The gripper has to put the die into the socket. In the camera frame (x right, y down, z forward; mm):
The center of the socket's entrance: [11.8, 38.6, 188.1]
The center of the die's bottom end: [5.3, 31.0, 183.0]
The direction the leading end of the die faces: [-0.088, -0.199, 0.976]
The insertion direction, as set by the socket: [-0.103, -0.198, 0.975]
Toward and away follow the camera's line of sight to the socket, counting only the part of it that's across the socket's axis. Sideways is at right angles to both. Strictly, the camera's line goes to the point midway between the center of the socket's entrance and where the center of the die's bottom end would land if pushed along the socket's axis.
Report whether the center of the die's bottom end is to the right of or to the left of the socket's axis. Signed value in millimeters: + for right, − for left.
-3.4
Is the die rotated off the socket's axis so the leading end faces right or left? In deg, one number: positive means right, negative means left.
0.8
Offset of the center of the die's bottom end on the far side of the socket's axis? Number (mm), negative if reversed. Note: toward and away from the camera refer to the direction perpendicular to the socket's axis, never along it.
-10.3
